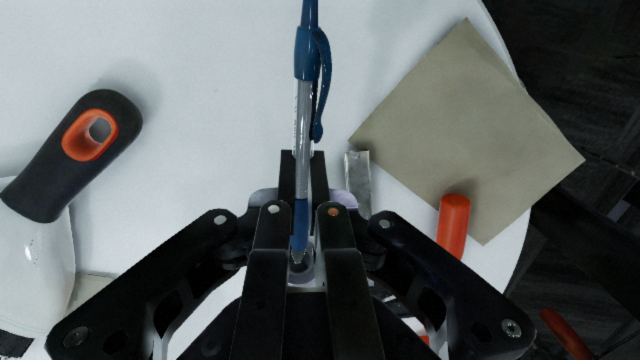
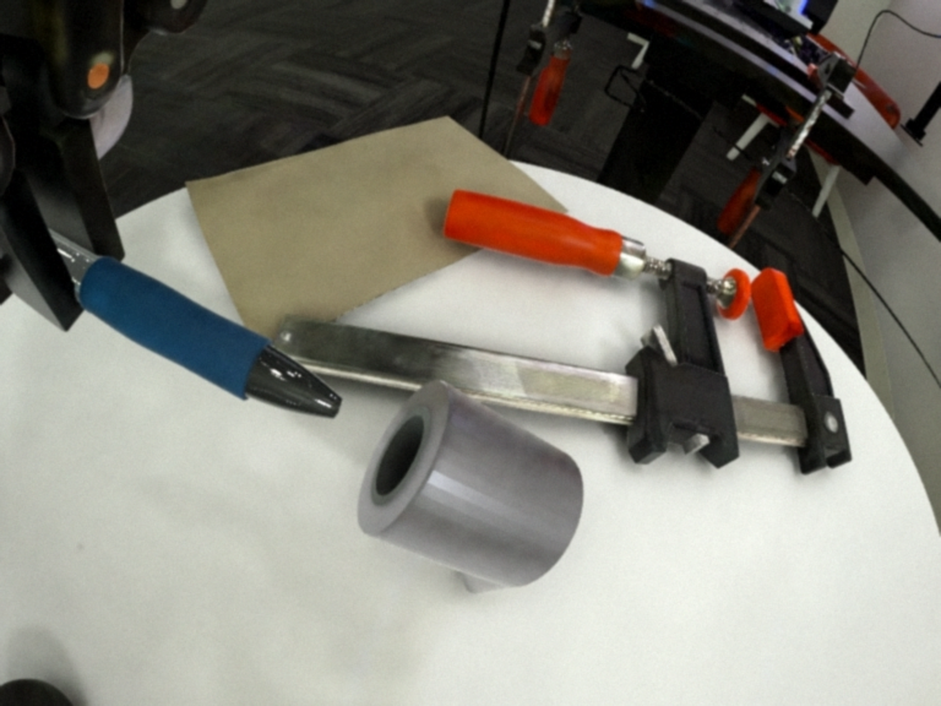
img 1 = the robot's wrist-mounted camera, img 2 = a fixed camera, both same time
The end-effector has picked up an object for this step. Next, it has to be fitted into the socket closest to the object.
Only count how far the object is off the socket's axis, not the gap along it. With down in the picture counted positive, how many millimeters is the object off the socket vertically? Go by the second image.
-2.2 mm
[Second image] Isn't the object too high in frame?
Yes
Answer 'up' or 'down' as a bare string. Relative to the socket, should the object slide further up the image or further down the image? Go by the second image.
down
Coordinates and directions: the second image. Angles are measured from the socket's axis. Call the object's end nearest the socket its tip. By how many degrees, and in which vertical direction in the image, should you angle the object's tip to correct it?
4.0° down
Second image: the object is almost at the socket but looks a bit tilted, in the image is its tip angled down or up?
its tip is angled up.
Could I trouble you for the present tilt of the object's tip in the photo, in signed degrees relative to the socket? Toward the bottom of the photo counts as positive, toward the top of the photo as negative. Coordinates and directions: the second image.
-4.0°
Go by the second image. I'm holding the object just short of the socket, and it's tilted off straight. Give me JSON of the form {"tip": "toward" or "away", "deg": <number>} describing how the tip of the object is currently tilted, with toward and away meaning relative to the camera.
{"tip": "toward", "deg": 13.2}
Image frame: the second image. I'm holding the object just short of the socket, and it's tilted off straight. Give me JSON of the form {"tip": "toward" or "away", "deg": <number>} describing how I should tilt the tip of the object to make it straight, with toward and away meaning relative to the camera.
{"tip": "away", "deg": 13.2}
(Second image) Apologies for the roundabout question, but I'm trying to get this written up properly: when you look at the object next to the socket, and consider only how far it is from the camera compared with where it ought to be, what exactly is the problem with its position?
It's too close to the camera
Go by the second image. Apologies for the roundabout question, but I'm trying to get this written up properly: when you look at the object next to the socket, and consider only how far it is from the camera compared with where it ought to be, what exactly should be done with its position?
Move it farther from the camera
